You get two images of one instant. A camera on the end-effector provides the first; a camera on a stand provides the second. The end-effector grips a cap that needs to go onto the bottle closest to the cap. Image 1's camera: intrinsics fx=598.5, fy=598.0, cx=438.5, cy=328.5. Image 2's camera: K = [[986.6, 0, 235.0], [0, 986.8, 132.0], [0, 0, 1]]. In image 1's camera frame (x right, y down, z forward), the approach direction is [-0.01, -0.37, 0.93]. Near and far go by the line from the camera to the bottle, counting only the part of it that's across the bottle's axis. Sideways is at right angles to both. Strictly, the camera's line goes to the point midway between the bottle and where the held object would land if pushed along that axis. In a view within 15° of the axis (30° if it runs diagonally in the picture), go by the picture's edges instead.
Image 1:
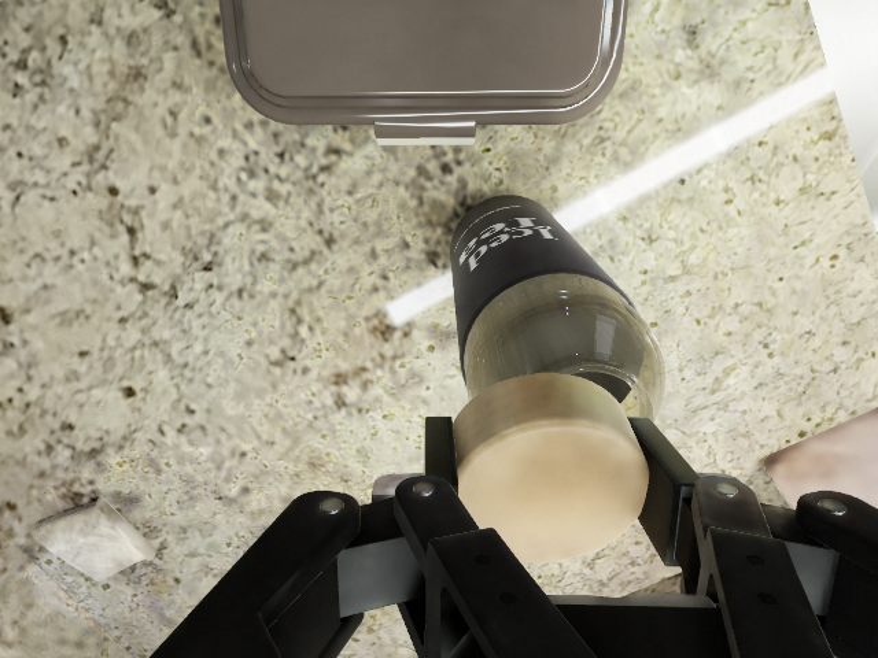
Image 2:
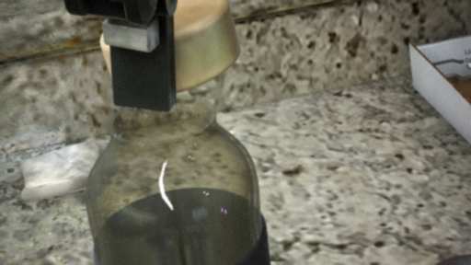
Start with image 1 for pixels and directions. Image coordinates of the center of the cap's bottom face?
[536, 442]
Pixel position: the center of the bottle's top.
[584, 427]
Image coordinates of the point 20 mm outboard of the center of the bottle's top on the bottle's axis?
[602, 466]
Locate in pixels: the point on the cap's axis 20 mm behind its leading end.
[549, 497]
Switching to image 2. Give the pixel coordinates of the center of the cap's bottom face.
[178, 69]
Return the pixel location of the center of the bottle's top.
[162, 118]
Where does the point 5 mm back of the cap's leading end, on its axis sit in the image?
[175, 57]
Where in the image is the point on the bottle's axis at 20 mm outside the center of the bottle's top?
[154, 69]
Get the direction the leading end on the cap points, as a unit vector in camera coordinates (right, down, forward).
[0.26, 0.87, 0.41]
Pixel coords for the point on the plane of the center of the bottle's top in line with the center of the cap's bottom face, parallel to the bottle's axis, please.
[183, 99]
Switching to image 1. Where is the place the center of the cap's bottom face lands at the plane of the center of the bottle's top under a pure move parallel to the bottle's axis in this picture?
[529, 419]
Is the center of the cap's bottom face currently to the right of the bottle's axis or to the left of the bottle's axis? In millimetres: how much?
Left, 14 mm
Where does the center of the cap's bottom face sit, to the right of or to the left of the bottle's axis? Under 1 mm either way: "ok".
Left
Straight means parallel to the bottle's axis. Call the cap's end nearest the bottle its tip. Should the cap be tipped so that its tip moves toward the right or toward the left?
Its tip should move toward the left.
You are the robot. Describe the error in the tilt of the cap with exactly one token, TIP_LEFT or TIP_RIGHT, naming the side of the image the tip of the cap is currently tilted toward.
TIP_RIGHT
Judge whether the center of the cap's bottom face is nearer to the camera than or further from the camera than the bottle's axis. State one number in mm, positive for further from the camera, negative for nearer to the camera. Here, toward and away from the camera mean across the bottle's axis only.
-9
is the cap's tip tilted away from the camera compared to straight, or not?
no
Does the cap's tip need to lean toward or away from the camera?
It needs to lean away from the camera.
